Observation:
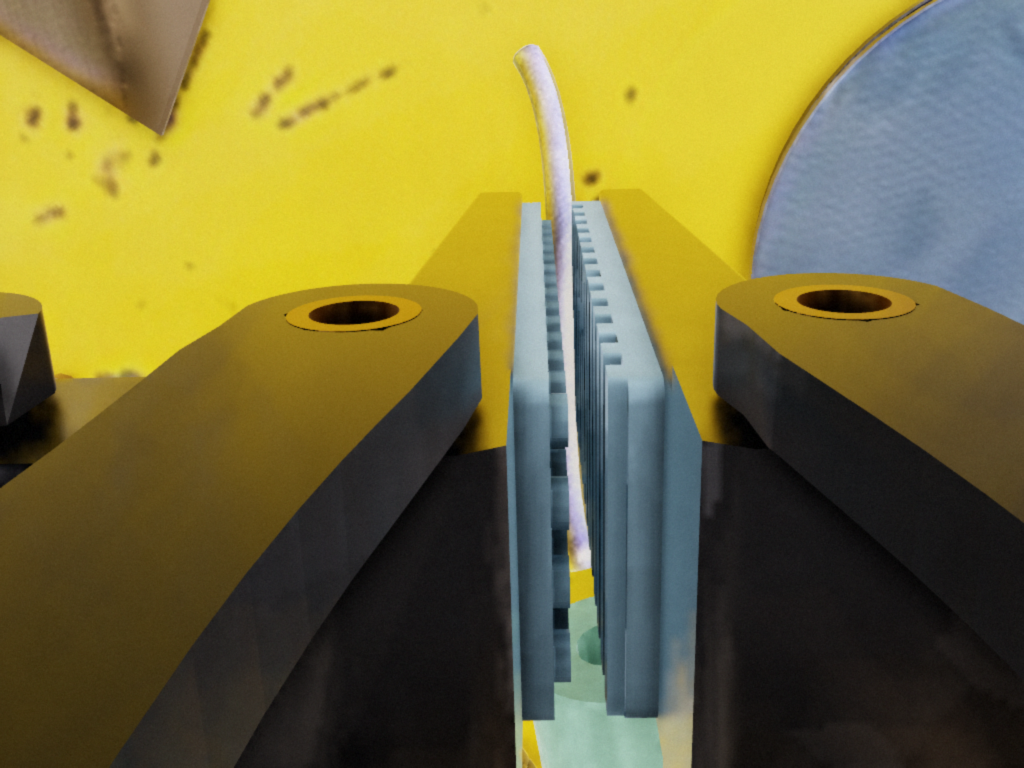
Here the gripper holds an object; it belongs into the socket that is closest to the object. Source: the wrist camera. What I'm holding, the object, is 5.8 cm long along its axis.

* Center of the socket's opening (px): (617, 642)
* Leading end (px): (582, 571)
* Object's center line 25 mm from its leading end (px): (565, 337)
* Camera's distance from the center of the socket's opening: 11.9 cm
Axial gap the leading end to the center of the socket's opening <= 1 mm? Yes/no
No
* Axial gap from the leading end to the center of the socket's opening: 9.3 mm
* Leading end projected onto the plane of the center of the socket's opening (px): (594, 646)
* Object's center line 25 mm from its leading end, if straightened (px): (545, 347)
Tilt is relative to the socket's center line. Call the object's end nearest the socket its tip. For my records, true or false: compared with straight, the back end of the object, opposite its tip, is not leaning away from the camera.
False
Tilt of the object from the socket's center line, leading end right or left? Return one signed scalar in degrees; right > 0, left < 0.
-5
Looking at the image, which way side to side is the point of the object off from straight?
Left
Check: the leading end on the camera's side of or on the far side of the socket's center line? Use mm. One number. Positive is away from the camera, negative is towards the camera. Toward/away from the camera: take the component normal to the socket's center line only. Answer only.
0.0
